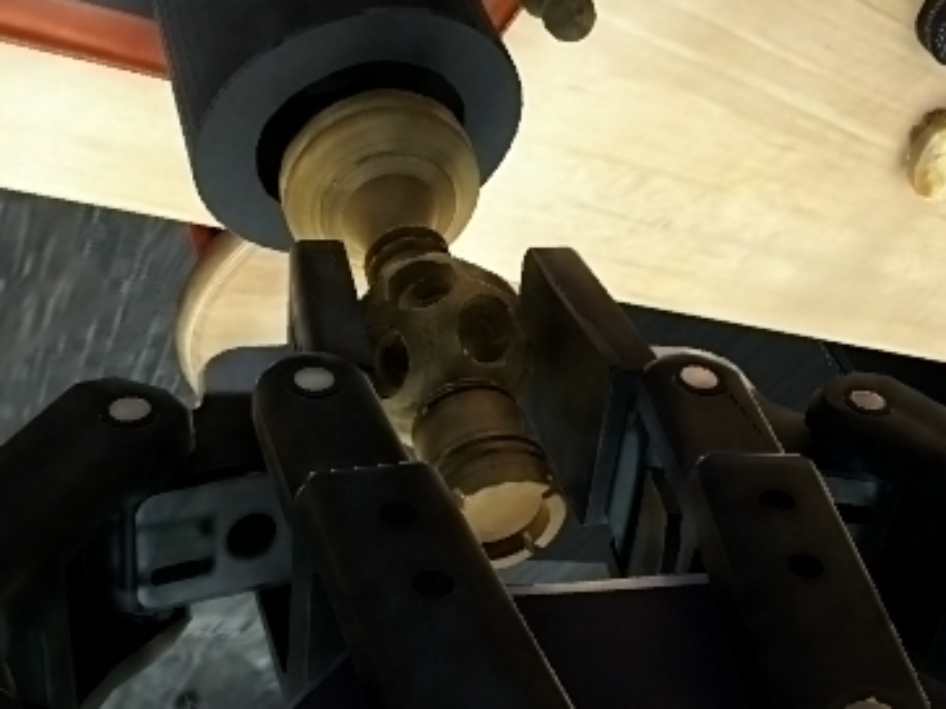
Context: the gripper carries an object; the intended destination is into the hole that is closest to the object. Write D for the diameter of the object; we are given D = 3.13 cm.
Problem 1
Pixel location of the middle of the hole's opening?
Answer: (362, 144)
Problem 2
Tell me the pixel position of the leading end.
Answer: (374, 170)
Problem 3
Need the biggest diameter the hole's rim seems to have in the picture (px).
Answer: 217 px
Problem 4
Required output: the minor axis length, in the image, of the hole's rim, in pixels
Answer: 145 px
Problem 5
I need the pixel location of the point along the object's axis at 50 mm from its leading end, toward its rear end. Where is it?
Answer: (452, 382)
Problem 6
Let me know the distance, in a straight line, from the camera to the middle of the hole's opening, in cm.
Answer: 20.4 cm
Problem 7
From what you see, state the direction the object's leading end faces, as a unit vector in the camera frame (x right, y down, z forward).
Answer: [-0.15, -0.59, 0.79]
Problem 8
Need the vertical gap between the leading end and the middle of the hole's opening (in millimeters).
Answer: 6.1 mm
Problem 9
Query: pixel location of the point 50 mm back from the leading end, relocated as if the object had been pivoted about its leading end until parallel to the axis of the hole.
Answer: (471, 433)
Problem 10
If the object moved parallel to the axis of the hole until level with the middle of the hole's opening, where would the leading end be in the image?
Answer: (364, 143)
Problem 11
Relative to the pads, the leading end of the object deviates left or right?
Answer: left
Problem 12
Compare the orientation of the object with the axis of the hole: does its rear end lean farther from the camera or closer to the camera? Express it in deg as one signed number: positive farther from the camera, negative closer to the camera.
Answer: -14
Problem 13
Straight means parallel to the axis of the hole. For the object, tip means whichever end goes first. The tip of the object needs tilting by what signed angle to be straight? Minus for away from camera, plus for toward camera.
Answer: +14°
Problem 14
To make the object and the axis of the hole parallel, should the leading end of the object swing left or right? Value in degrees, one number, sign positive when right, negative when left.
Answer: 0
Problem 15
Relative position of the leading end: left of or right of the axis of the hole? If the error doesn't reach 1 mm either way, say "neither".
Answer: neither
